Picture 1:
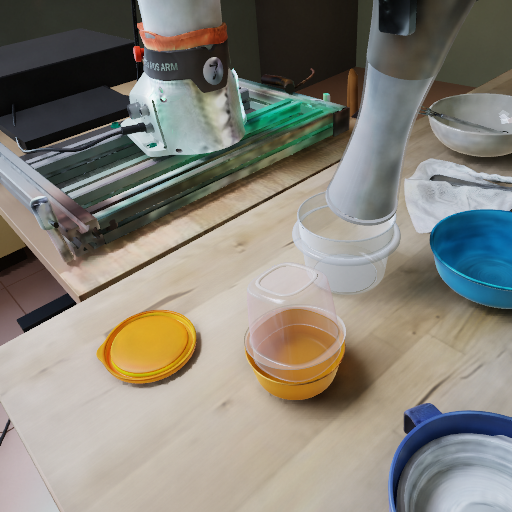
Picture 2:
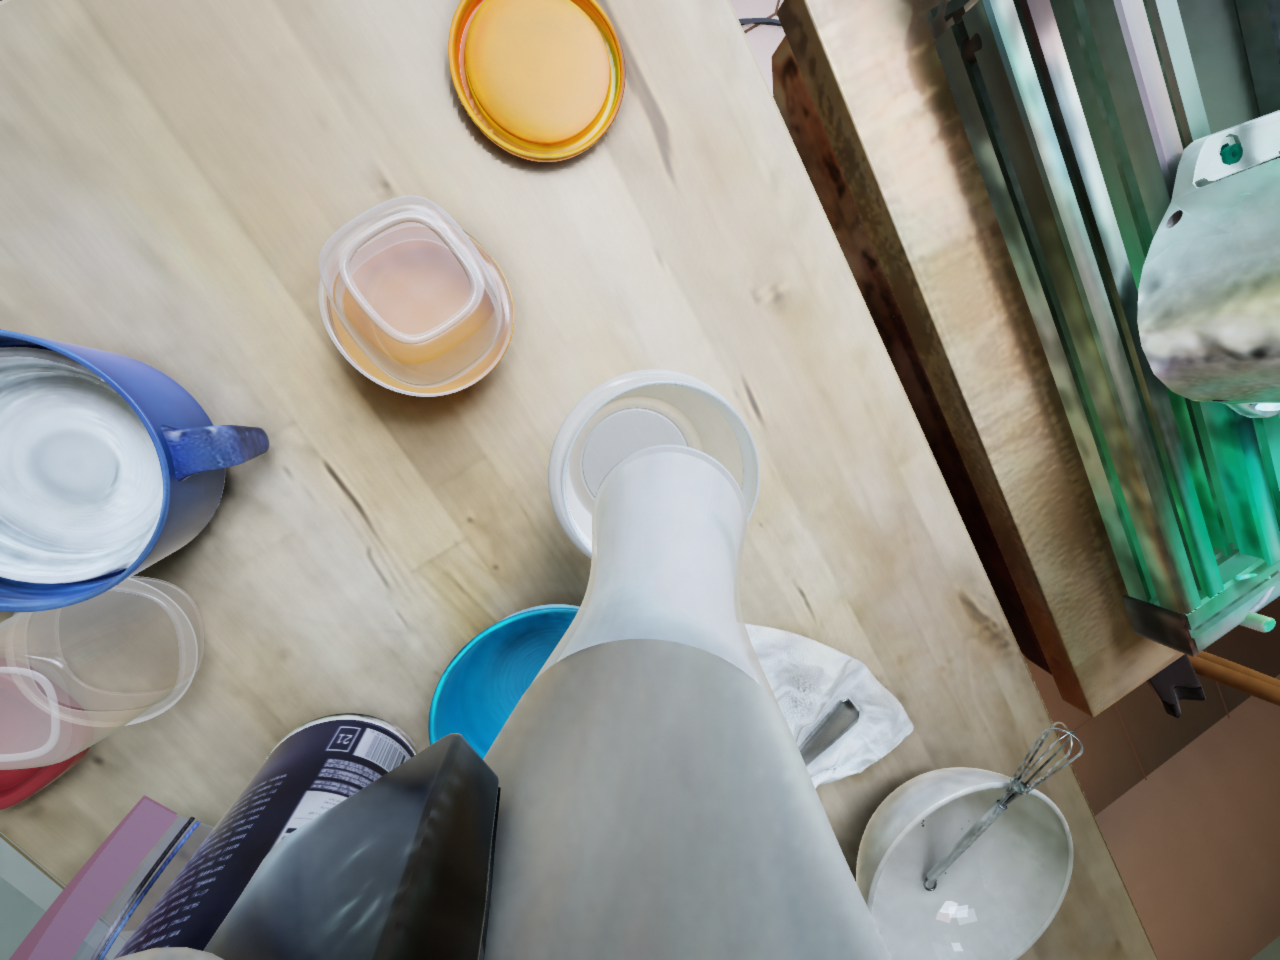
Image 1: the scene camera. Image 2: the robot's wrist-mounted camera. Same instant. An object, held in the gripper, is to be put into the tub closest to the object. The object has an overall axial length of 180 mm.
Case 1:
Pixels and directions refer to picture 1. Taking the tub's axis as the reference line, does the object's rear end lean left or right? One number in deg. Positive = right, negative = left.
10
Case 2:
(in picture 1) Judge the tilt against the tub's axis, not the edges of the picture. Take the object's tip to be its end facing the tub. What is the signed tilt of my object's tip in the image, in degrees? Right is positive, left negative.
-10°
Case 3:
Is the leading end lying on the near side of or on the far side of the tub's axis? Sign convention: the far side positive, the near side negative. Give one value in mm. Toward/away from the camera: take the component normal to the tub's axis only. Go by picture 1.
4.0
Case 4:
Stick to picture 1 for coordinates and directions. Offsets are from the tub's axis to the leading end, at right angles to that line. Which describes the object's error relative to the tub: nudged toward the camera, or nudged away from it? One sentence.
It's nudged away from the camera.
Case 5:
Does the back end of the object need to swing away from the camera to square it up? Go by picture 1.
Yes
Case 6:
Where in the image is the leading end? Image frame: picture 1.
(361, 200)
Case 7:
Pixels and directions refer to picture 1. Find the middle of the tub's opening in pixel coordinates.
(346, 213)
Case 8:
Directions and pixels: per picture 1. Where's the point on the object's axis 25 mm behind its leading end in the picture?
(367, 178)
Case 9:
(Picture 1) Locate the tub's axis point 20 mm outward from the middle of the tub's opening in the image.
(346, 193)
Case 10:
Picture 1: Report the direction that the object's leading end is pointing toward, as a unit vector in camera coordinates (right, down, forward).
[-0.05, 0.63, 0.77]
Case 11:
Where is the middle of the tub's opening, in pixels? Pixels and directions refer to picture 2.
(664, 483)
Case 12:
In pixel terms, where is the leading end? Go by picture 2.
(668, 519)
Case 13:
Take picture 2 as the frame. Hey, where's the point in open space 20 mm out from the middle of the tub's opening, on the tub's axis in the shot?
(676, 492)
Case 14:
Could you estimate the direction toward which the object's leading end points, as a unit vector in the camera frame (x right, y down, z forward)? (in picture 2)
[0.08, -0.25, 0.96]
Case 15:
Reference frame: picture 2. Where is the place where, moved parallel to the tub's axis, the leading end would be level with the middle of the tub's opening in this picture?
(662, 513)
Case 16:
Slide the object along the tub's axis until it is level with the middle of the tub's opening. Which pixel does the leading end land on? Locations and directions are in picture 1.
(360, 211)
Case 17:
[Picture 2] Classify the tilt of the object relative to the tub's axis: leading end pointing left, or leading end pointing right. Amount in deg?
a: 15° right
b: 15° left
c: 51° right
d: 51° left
a
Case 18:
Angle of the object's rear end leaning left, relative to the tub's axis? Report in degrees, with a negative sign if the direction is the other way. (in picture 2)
15
